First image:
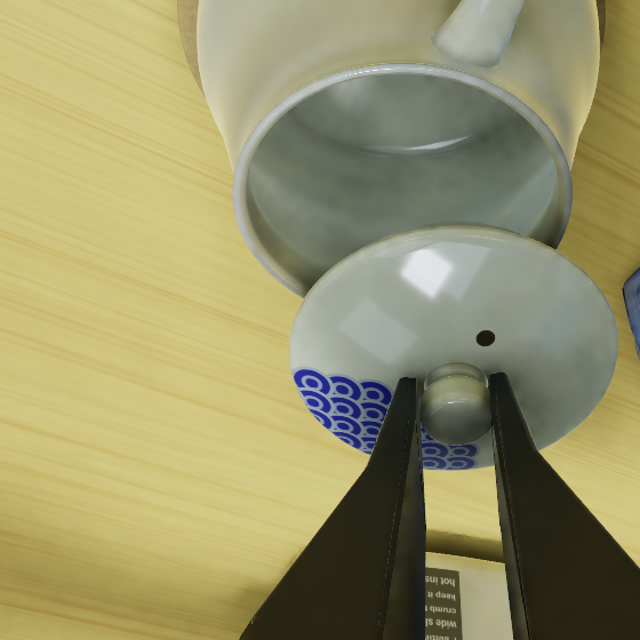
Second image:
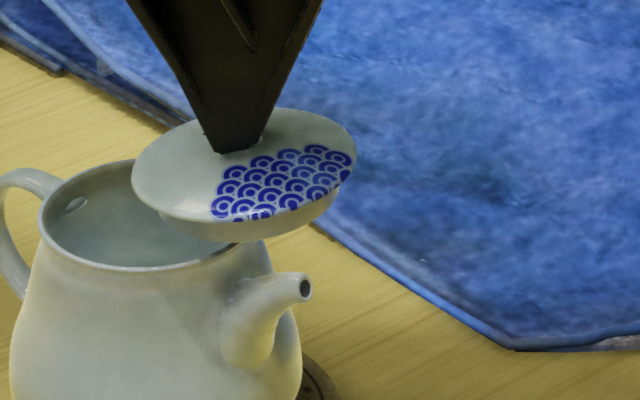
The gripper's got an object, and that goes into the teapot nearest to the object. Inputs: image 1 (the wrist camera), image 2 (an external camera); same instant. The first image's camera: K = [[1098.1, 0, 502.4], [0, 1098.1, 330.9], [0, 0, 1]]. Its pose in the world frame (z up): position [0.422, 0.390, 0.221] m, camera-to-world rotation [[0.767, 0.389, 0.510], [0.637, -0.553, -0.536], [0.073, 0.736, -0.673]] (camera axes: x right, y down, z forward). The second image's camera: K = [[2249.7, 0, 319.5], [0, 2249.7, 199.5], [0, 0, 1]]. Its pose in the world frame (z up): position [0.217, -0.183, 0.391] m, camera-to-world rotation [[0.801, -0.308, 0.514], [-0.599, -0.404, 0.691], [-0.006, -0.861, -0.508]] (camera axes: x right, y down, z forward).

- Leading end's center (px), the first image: [453, 322]
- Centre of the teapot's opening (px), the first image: [405, 209]
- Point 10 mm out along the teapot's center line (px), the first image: [405, 246]
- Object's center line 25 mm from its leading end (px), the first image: [457, 411]
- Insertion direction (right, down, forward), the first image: [-0.07, -0.74, 0.67]
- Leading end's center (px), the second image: [248, 197]
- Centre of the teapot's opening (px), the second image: [147, 211]
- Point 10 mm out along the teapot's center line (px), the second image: [146, 180]
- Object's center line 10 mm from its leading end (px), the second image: [244, 166]
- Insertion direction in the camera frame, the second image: [0.01, 0.86, 0.51]
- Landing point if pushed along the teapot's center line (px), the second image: [249, 208]
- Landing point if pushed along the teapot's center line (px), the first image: [452, 309]
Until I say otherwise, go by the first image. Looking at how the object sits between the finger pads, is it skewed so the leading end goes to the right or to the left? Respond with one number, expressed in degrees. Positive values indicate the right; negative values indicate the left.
0
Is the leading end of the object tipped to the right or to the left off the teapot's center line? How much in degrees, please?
Right, 1°
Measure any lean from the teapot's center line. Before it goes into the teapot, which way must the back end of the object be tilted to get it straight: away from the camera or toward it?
The back end must be tilted 6° away from the camera.
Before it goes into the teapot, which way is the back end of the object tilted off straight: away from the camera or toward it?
The back end is tilted 6° toward the camera.
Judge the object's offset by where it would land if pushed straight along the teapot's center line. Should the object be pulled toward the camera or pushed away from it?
pulled
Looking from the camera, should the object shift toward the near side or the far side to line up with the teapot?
Near side
